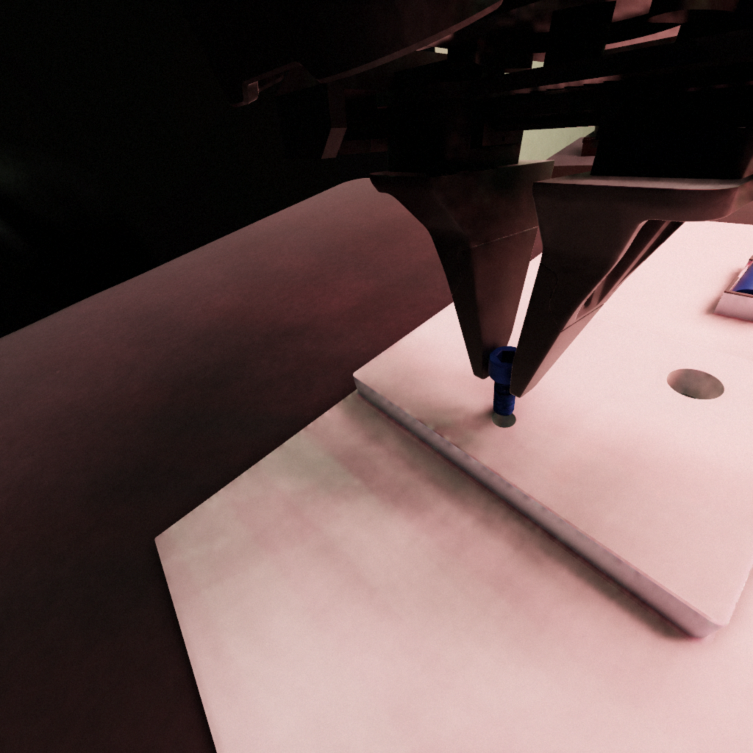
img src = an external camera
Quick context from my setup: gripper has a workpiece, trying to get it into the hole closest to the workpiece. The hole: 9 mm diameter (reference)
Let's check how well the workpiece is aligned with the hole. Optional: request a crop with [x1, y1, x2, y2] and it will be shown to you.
[420, 330, 530, 440]
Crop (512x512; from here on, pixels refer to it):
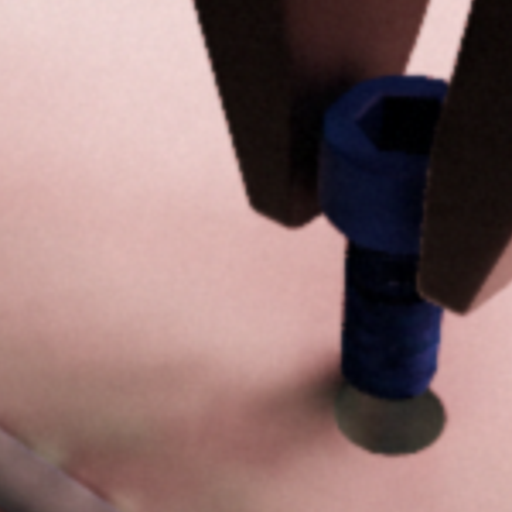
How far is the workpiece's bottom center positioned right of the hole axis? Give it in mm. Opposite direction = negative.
-0.3
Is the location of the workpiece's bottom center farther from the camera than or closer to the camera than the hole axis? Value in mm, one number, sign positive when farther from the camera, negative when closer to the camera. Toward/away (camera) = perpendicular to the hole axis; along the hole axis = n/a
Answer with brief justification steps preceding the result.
Bottom at (387, 369), hole at (388, 412)
Gap along the axis ≈ 0.1 mm
Pushed straight in, it lands at (387, 370)
Its miss has a component of 42.6 px farther from the camera
Scale that way ≈ 8.65 px/mm
Offset = 42.6 / 8.65 = 4.9 mm
Answer: 4.9
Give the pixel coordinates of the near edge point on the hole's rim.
(386, 453)
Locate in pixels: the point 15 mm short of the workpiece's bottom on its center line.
(397, 249)
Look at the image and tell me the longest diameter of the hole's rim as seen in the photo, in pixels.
110
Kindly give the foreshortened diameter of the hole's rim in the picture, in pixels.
79
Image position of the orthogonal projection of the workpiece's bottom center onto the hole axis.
(388, 412)
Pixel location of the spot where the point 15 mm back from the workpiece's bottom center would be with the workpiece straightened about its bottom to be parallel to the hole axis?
(394, 248)
